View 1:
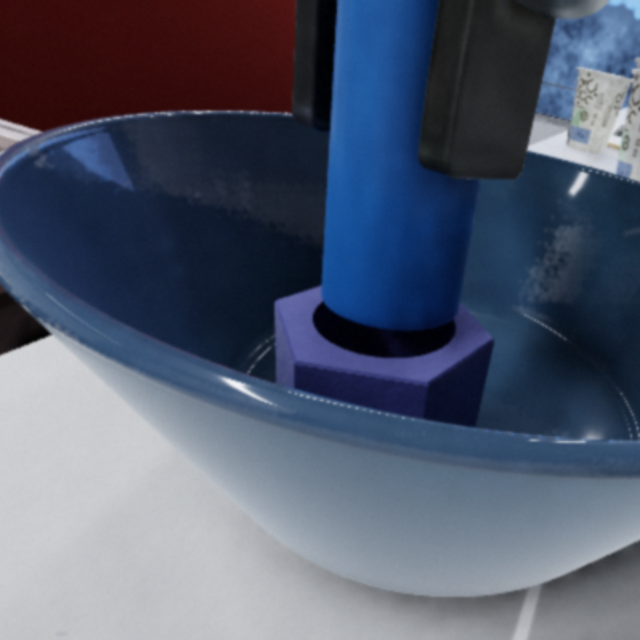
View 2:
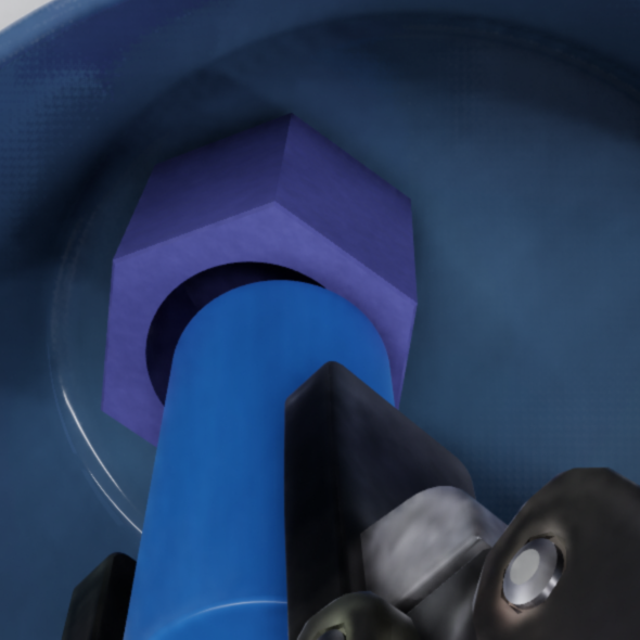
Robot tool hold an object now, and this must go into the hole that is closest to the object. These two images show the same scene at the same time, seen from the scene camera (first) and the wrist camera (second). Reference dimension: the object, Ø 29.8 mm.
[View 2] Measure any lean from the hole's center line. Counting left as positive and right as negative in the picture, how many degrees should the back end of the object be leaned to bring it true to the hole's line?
3°

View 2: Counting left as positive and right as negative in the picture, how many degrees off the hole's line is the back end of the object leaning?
-3°

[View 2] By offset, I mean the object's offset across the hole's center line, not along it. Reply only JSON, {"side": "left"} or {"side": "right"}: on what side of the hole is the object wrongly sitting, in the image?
{"side": "right"}

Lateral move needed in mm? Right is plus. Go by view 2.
-3.9 mm
